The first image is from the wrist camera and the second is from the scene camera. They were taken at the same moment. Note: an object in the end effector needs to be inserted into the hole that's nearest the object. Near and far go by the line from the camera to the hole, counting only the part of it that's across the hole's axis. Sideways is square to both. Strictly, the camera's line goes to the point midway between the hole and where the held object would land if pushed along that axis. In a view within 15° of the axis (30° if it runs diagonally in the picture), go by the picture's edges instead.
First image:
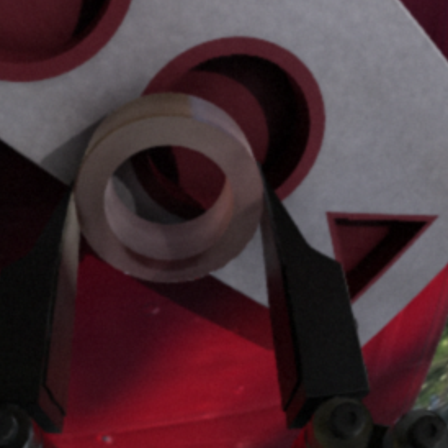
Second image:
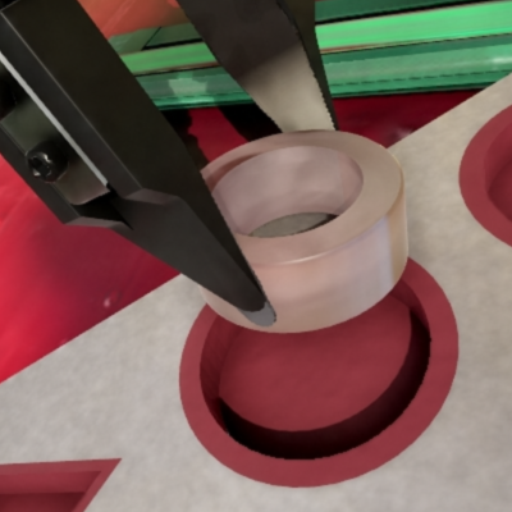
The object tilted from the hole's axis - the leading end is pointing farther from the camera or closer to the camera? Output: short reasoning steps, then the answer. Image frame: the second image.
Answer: Leading end at [298, 255]
10 mm back along its center line: [290, 216]
If it were straight, that would be at [283, 221]
The difference has a component of 2.8 px farther from the camera
At about 3.54 px/mm, that's 2.8 / 3.54 = 0.8 mm
Its tail end leans asin(0.8 / 10) = 5° that way, so its leading end points closer to the camera
Answer: closer
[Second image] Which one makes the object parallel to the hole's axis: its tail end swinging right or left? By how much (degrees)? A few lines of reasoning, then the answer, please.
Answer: Leading end at [298, 255]
10 mm back along its center line: [290, 216]
If it were straight, that would be at [283, 221]
The difference has a component of 8.7 px right
At about 5.3 px/mm, that's 8.7 / 5.3 = 1.6 mm
Its tail end leans asin(1.6 / 10) = 9° that way, so its leading end points left
Answer: left, 9 degrees
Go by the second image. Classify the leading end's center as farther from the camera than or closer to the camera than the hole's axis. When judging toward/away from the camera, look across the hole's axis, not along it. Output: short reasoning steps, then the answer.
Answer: The second image: leading end at [298, 255], hole at [307, 344]
The first image: leading end at [168, 174], hole at [231, 137]
Let g be the gap along the axis, d the offset away from the second image's camera, and s the offset to the right in the second image
s ≈ 6.0 mm
In the second image it looks 16.5 mm out along the axis: 0.59 g + 0.81 d - 0.04 s = 16.5
In the first image it looks -17.9 mm across the axis (right is positive): -0.99 d - 0.13 s = -17.9
Solving: g = 4.6 mm, d = 17.3 mm
Answer: farther
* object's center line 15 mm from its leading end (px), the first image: [168, 202]
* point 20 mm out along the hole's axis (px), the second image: [273, 279]
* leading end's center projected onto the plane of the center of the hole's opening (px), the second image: [305, 269]
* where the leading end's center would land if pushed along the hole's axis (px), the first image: [165, 165]
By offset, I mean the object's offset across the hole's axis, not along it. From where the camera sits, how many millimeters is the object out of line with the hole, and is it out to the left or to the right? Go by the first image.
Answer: 18.2 mm, to the left
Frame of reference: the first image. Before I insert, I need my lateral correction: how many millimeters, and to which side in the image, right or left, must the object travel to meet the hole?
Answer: 18.2 mm, right
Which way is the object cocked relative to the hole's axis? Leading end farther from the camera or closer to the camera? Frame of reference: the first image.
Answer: farther
